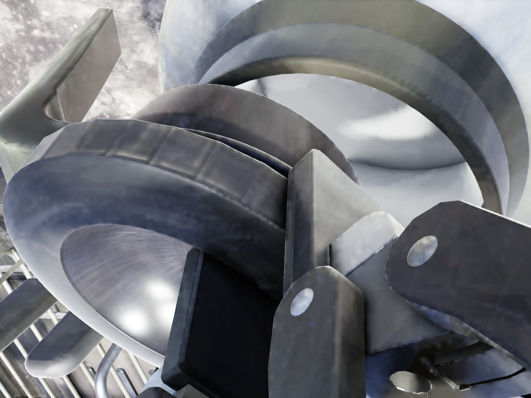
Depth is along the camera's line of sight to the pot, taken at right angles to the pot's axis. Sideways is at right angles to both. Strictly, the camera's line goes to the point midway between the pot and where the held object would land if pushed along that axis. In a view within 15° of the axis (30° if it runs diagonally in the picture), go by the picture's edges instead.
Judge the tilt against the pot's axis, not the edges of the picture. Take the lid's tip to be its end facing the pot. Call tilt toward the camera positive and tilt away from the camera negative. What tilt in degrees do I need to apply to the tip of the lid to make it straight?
-13.1°
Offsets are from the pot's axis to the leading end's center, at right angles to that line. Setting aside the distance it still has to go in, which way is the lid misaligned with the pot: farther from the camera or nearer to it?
Nearer
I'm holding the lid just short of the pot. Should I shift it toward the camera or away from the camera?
I should shift it away from the camera.
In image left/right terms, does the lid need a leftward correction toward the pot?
No
